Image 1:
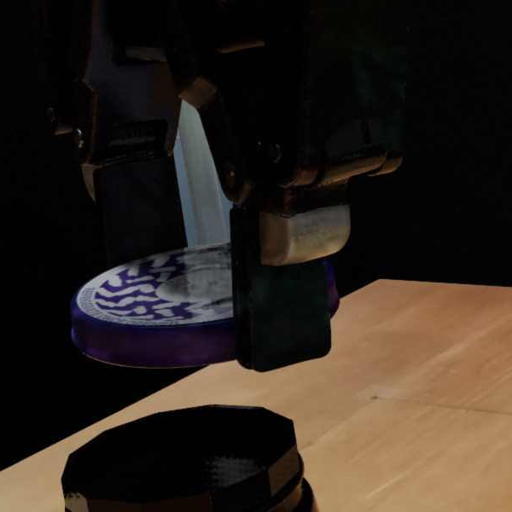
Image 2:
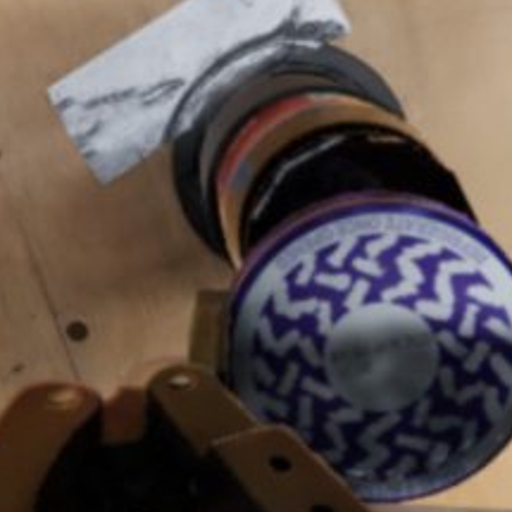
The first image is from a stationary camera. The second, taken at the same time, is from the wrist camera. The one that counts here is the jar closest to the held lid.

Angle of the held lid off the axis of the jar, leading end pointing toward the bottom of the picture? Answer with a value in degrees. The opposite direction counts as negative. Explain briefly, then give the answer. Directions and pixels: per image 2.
Leading end at [373, 342]
10 mm back along its center line: [382, 361]
If it were straight, that would be at [385, 362]
The difference has a component of 0.8 px toward the top of the picture
At about 4.57 px/mm, that's 0.8 / 4.57 = 0.2 mm
Its tail end leans asin(0.2 / 10) = 1° that way, so its leading end points toward the bottom of the picture
Answer: 1
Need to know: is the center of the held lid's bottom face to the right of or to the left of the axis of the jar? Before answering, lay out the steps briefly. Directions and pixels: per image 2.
Leading end at [373, 342], jar at [365, 252]
Gap along the axis ≈ 33.8 mm
Pushed straight on, it lands at [342, 288]
Its miss has a component of 21.9 px left
Scale that way ≈ 3.79 px/mm
Offset = 21.9 / 3.79 = 5.8 mm
Answer: Left
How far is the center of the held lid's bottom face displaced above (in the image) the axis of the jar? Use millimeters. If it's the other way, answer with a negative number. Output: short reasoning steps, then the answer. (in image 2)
Leading end at [373, 342], jar at [365, 252]
Gap along the axis ≈ 33.8 mm
Pushed straight on, it lands at [342, 288]
Its miss has a component of 36.5 px toward the bottom of the picture
Scale that way ≈ 3.65 px/mm
Offset = 36.5 / 3.65 = 10.0 mm
Answer: -10.0
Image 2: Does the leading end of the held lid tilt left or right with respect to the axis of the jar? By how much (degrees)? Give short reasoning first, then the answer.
Leading end at [373, 342]
10 mm back along its center line: [382, 361]
If it were straight, that would be at [385, 362]
The difference has a component of 3.0 px left
At about 4.85 px/mm, that's 3.0 / 4.85 = 0.6 mm
Its tail end leans asin(0.6 / 10) = 3° that way, so its leading end points right
Answer: 3° right
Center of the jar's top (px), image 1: [180, 448]
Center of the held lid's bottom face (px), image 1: [207, 315]
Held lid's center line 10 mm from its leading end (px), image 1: [202, 278]
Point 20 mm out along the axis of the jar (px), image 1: [169, 374]
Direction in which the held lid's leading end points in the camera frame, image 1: [0.09, 0.97, 0.23]
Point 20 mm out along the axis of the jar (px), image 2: [385, 277]
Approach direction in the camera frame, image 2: [-0.01, -0.17, 0.98]
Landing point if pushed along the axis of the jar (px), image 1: [225, 441]
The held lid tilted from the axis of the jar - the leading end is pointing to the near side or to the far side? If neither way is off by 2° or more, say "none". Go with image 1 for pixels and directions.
Far side
